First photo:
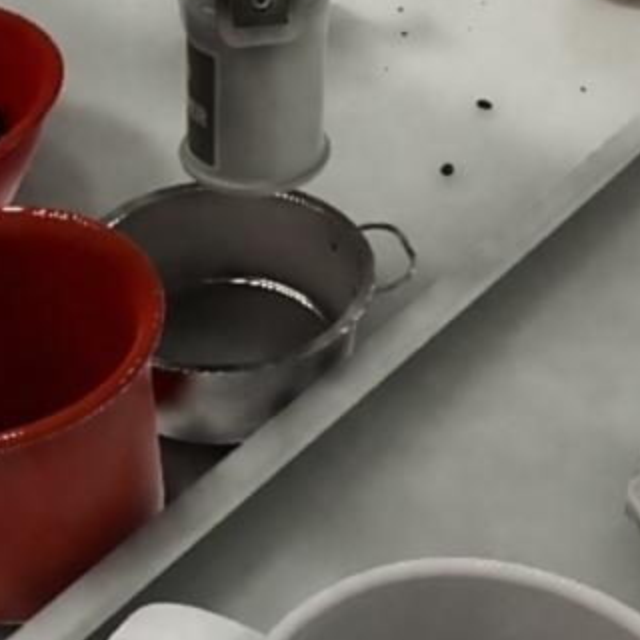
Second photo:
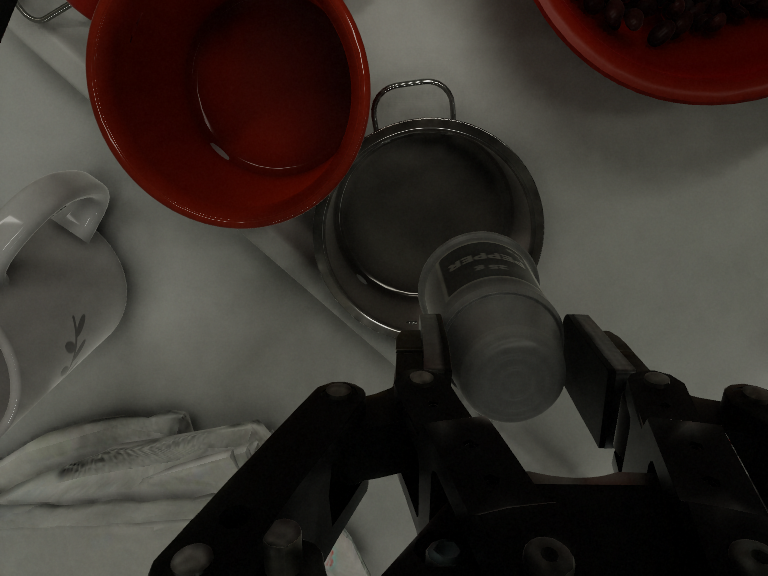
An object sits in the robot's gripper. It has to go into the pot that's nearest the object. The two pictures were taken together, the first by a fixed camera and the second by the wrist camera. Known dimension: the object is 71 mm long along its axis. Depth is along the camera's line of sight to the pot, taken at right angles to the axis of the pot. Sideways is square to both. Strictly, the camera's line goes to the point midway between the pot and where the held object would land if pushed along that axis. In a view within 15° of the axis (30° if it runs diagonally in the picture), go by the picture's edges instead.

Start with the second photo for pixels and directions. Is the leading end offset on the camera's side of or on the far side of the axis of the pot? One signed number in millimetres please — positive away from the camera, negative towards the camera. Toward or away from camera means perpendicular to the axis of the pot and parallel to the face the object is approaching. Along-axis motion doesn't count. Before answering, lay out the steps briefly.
The second photo: leading end at (477, 288), pot at (428, 238)
The first photo: leading end at (254, 154), pot at (217, 266)
Let g be the gap along the axis, d the offset away from the second photo's camera, and s the offset to the right in the second photo
s ≈ 12.1 mm
In the second photo it looks 23.7 mm out along the axis: 0.27 g + 0.96 d - 0.09 s = 23.7
In the first photo it looks 33.3 mm out along the axis: 0.79 g + 0.22 d + 0.56 s = 33.3
Solving: g = 28.6 mm, d = 17.8 mm
Answer: 17.8

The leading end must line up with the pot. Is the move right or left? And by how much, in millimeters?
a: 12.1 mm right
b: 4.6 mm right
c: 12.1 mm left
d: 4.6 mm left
c

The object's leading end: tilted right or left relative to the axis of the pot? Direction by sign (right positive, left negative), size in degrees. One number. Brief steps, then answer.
Leading end at (477, 288)
50 mm back along its center line: (501, 347)
If it were straight, that would be at (502, 346)
The difference has a component of 2.1 px left
At about 3.35 px/mm, that's 2.1 / 3.35 = 0.6 mm
Its rear end leans asin(0.6 / 50) = 1° that way, so its leading end points right
Answer: 1
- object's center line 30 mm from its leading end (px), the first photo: (255, 61)
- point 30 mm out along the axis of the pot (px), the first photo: (215, 184)
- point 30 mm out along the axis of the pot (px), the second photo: (433, 259)
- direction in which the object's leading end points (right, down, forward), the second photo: [0.02, -0.36, 0.93]
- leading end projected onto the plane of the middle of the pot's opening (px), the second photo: (468, 265)
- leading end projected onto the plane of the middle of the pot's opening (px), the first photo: (253, 231)
